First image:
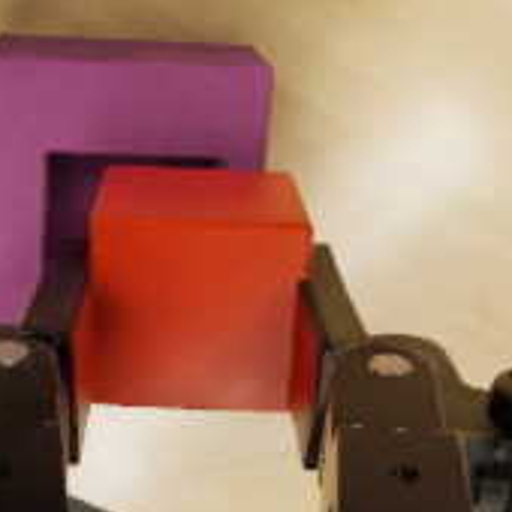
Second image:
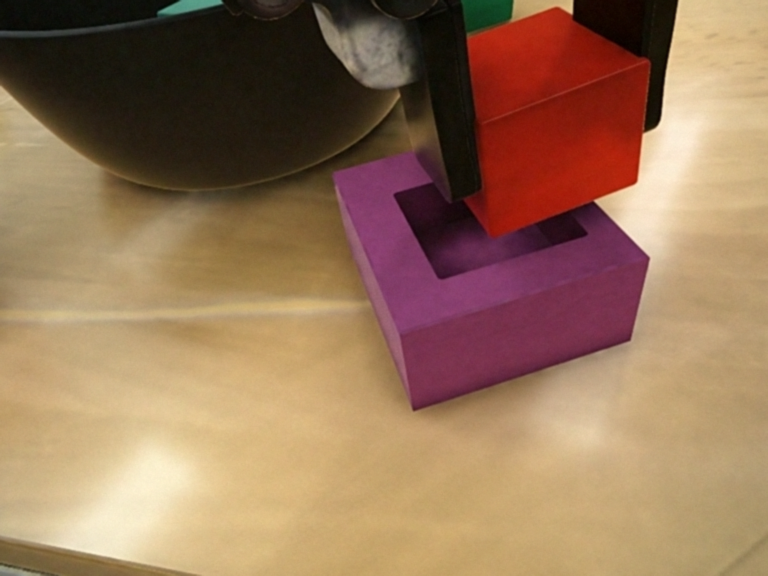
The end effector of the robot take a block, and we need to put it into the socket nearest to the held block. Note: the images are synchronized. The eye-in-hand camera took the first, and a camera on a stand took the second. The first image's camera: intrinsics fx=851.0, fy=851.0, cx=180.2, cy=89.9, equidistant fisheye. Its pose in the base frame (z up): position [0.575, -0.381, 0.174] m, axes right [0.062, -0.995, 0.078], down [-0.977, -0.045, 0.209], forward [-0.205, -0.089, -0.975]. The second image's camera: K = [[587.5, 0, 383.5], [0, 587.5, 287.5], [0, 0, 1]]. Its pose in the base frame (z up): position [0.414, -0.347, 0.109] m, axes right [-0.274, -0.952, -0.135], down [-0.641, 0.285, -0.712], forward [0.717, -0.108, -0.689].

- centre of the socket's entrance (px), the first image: (132, 240)
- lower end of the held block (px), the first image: (195, 253)
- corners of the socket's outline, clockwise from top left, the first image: (44, 150), (228, 158), (214, 322), (42, 317)
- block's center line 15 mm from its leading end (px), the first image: (196, 289)
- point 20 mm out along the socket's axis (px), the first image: (135, 286)
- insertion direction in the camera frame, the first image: [-0.08, -0.21, 0.97]
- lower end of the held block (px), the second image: (528, 172)
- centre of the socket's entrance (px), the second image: (483, 212)
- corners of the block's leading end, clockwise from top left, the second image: (434, 161), (559, 115), (640, 185), (491, 241)
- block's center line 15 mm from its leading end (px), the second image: (525, 112)
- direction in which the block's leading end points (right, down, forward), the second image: [0.21, 0.68, 0.70]
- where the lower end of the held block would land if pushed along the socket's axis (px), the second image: (527, 197)
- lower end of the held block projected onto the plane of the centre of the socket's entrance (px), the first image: (192, 239)
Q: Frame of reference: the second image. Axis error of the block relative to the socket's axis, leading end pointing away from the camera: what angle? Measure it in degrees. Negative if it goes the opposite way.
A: 2
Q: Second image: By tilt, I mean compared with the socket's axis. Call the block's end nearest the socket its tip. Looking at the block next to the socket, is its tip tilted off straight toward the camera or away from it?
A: Its tip is tilted off away from the camera.
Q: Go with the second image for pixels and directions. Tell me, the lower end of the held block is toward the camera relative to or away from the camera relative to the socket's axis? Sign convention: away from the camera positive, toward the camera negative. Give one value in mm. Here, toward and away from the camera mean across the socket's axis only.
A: 5
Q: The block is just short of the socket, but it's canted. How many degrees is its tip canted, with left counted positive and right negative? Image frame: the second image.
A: -4°
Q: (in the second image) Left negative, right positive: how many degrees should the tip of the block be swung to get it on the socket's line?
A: -4°
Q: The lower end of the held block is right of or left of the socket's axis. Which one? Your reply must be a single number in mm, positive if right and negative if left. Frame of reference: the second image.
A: 10
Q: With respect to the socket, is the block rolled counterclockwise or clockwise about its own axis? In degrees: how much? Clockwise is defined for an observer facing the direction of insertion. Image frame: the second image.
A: 1 deg counterclockwise
